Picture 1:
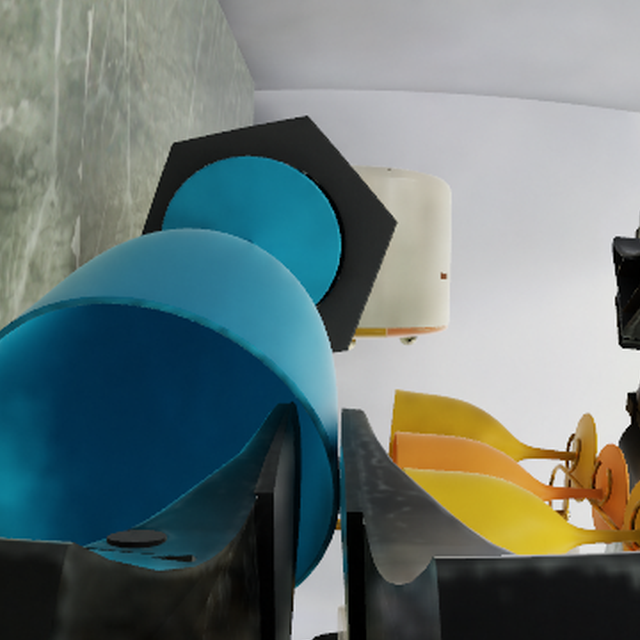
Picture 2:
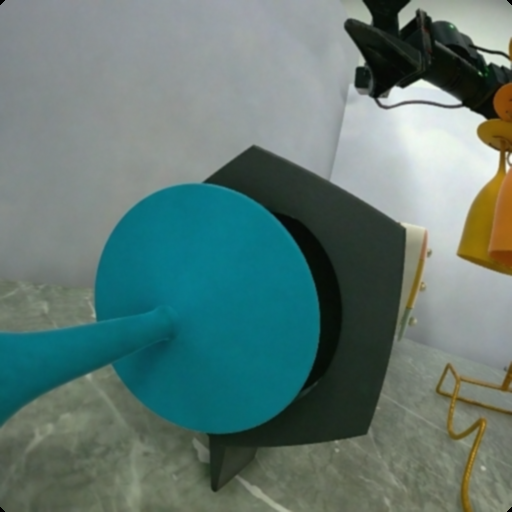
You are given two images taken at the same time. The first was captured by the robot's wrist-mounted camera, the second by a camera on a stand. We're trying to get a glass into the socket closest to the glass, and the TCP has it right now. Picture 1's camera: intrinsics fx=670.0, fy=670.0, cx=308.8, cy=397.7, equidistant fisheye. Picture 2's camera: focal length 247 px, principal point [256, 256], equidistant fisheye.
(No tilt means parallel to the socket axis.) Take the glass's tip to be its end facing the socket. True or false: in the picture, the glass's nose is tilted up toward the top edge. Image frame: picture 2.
True
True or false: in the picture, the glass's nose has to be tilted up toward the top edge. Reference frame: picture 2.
False
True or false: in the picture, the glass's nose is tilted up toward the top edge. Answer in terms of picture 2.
True
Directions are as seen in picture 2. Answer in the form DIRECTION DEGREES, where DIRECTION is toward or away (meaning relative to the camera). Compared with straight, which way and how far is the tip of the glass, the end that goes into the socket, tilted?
away 14
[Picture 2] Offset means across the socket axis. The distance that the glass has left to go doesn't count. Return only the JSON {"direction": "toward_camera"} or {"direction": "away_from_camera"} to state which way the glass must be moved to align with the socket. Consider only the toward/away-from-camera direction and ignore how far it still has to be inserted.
{"direction": "toward_camera"}
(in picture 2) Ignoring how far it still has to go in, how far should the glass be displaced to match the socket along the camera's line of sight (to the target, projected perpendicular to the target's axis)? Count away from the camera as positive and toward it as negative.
-1 mm
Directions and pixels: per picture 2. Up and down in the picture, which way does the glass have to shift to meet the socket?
Up
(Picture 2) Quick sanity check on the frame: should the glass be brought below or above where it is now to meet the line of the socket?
Above
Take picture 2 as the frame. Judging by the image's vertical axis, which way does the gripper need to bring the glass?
Up
